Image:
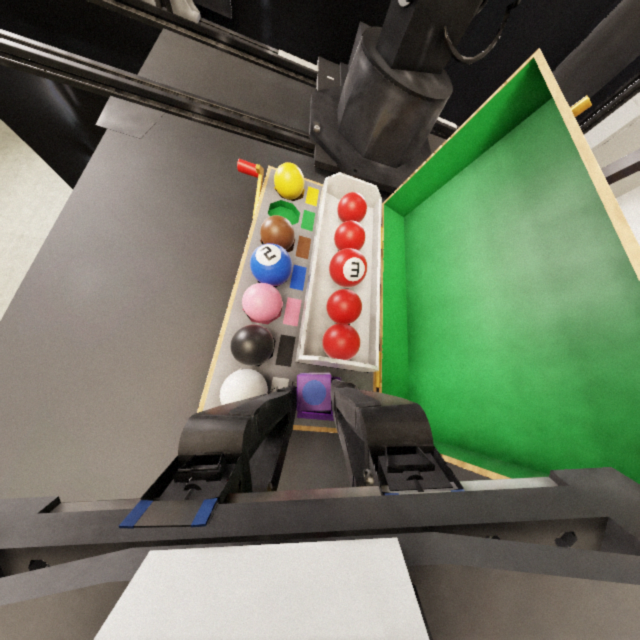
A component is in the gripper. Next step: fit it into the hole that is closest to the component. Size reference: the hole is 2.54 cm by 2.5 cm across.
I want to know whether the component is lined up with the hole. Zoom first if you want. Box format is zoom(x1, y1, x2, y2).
zoom(260, 360, 360, 460)
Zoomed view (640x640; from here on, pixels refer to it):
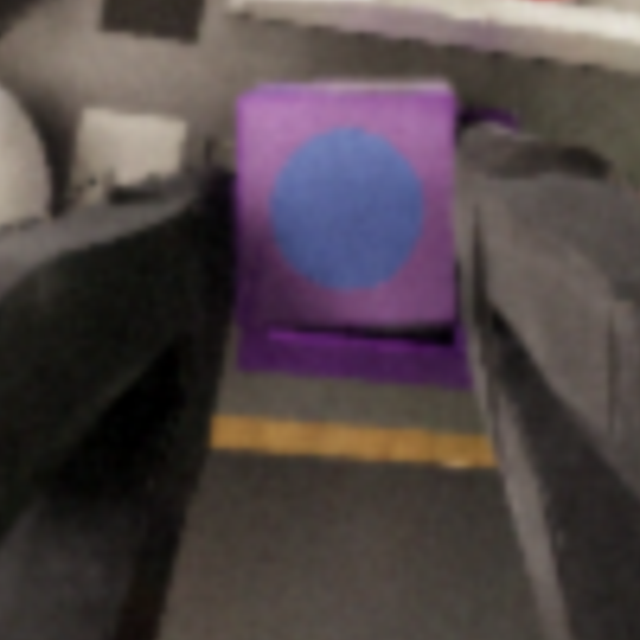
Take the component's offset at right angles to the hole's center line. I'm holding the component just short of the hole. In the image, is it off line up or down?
up
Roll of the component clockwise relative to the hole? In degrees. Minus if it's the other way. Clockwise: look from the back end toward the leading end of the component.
-9.1
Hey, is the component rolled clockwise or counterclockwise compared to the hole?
counterclockwise
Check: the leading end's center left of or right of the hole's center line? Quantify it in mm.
5.7 mm left
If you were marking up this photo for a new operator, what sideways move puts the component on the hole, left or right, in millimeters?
Right, 5.7 mm
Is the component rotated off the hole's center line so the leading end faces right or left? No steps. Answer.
right
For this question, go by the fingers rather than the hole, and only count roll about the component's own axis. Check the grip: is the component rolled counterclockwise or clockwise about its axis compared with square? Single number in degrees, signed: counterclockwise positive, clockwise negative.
-2.2
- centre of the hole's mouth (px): (385, 234)
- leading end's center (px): (354, 180)
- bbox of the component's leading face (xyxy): [258, 80, 452, 283]
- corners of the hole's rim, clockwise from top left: (299, 112), (495, 141), (473, 359), (265, 336)
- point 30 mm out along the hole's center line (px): (464, 258)
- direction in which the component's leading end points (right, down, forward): [0.01, 0.22, 0.98]
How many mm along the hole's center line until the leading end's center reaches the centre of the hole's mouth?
Can't tell exactly from this far: roughly 0 to 10 mm. A closer look would help.
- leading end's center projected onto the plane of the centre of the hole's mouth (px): (339, 178)
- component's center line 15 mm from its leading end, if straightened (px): (388, 186)
